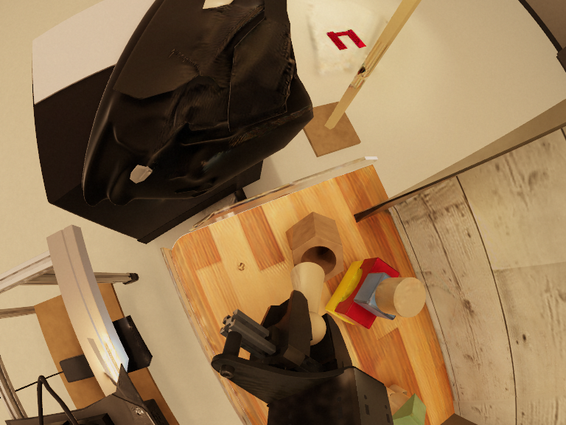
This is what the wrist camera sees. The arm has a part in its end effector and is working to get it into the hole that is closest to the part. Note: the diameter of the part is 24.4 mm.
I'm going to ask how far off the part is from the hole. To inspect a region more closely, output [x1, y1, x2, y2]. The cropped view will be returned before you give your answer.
[250, 210, 350, 310]
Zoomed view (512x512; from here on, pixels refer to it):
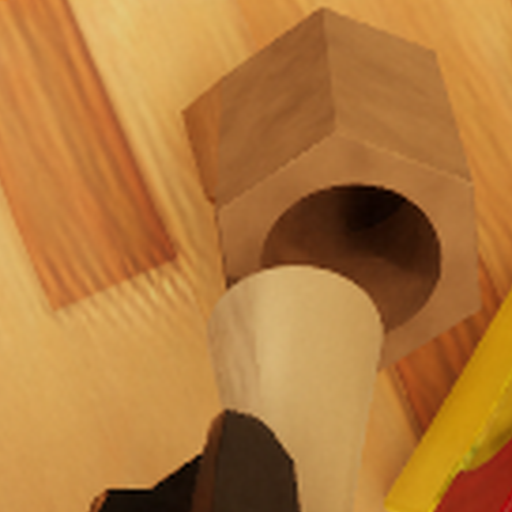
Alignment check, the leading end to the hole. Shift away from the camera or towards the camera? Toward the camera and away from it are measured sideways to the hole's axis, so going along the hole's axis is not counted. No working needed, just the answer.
towards
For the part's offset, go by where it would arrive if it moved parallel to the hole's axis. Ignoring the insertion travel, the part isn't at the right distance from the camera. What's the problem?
It's too far from the camera.
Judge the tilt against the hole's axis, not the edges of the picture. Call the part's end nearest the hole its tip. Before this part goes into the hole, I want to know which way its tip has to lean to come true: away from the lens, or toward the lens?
Away from the lens
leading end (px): (294, 335)
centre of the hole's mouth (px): (351, 264)
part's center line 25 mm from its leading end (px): (296, 460)
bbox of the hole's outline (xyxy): [261, 184, 441, 340]
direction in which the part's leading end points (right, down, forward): [0.06, -0.43, 0.90]
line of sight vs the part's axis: 39°
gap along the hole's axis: 16 mm
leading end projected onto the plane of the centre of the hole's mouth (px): (292, 276)
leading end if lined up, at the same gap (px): (357, 323)
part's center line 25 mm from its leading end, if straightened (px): (297, 448)
